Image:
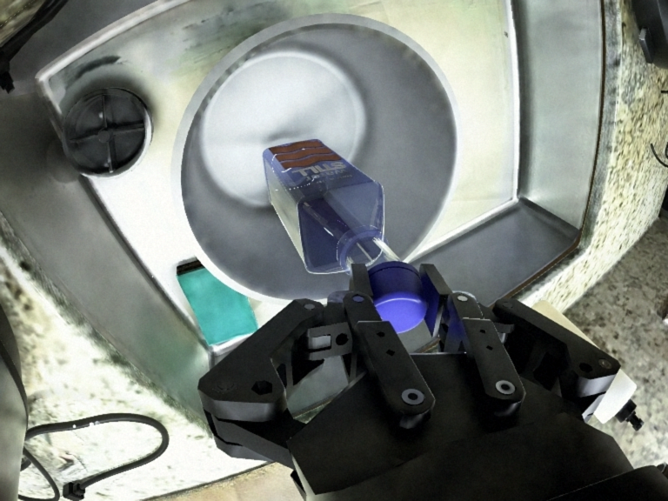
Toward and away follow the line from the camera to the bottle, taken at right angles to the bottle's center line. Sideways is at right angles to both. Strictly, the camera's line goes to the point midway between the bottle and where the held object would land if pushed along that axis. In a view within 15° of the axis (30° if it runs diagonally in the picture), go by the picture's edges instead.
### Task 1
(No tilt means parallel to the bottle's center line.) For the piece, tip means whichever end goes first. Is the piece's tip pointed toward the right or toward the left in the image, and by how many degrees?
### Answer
Toward the right, 21°
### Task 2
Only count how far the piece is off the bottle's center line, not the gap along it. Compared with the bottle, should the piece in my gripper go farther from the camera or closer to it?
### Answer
It should go farther from the camera.
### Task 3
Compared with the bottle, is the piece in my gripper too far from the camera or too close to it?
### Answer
It's too close to the camera.
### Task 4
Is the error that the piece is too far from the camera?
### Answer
No
